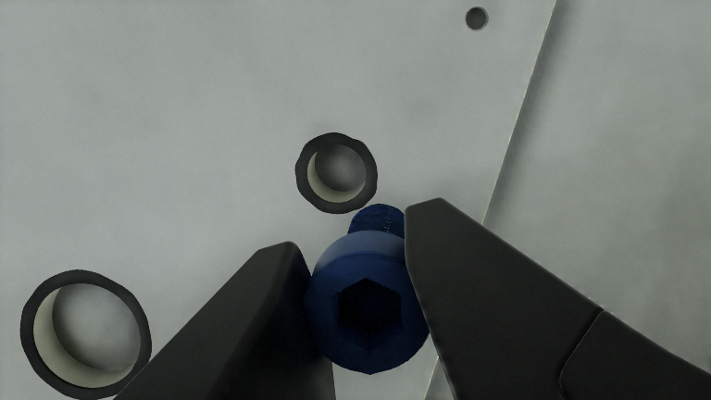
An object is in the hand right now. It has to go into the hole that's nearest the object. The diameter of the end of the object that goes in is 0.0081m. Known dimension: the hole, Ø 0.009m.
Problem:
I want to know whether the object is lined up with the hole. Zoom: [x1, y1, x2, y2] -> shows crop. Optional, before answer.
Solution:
[270, 100, 500, 330]
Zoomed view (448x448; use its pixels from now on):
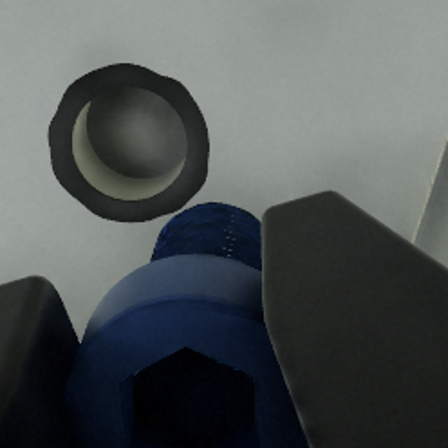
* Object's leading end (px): (214, 260)
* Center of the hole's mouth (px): (128, 144)
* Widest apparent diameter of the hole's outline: 117 px
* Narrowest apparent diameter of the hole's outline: 113 px
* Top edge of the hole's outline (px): (128, 86)
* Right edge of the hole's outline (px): (187, 145)
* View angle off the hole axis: 12°
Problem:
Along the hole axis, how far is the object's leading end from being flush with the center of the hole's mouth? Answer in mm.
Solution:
Hard to tell from nearly end-on: about 17 to 31 mm. A look from the side would settle it.
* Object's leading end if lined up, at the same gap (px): (95, 200)
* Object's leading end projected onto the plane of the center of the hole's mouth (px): (228, 195)
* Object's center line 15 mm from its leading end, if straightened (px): (200, 323)
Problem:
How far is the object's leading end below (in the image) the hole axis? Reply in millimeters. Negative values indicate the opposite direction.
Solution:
3.9
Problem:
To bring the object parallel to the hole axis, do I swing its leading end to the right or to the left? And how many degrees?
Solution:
1° right
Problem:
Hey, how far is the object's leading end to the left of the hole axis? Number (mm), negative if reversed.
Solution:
-7.8
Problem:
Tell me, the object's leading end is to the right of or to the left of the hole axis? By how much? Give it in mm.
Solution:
7.8 mm right
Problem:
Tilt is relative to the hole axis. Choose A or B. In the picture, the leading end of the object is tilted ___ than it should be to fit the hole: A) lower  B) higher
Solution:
B
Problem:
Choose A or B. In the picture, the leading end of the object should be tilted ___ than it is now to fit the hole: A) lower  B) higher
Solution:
A
